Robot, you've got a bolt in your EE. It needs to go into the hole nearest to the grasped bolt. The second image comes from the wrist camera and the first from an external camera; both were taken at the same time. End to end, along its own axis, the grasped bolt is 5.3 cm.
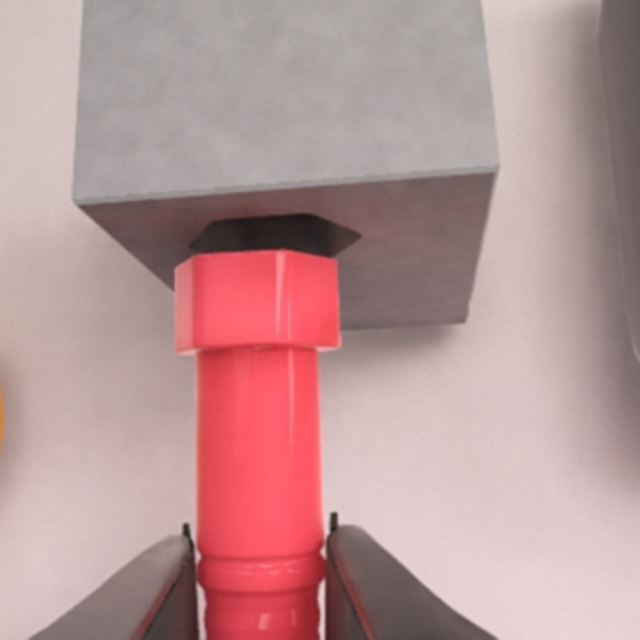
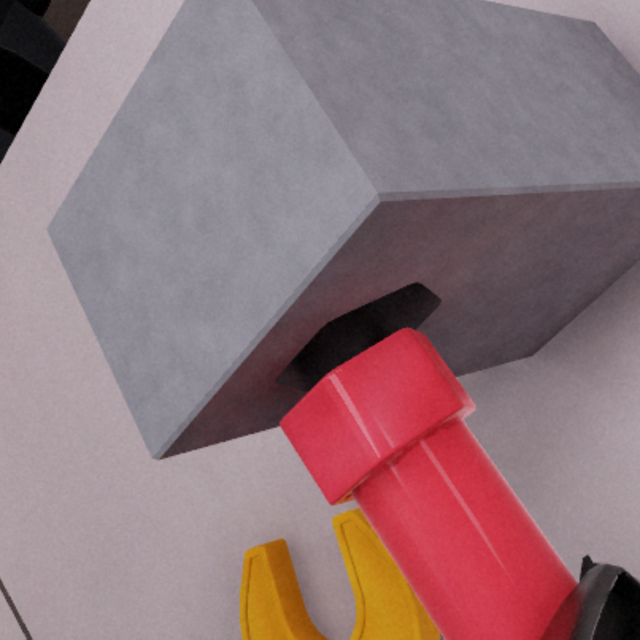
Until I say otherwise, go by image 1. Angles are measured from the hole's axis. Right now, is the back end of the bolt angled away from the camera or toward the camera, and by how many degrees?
Away from the camera, 7 degrees
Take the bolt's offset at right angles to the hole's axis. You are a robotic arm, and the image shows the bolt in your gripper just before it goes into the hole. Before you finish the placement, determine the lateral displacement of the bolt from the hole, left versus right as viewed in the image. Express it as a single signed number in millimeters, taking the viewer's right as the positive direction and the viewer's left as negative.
-2.6 mm
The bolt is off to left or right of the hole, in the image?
Left
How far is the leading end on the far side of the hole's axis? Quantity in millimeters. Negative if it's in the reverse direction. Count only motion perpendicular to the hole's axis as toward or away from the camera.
-1.6
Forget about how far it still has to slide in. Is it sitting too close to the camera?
Yes
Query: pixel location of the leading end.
[254, 263]
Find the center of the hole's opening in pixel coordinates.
[274, 241]
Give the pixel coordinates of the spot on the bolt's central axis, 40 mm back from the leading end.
[261, 601]
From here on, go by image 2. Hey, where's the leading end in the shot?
[353, 376]
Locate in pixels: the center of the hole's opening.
[361, 339]
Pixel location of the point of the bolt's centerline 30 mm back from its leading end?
[507, 604]
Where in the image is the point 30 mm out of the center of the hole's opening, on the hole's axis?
[499, 570]
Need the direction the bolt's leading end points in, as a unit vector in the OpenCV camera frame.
[-0.57, -0.76, 0.32]
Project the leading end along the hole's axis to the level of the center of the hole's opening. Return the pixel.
[339, 353]
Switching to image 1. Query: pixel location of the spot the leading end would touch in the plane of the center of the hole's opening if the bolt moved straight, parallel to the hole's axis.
[254, 238]
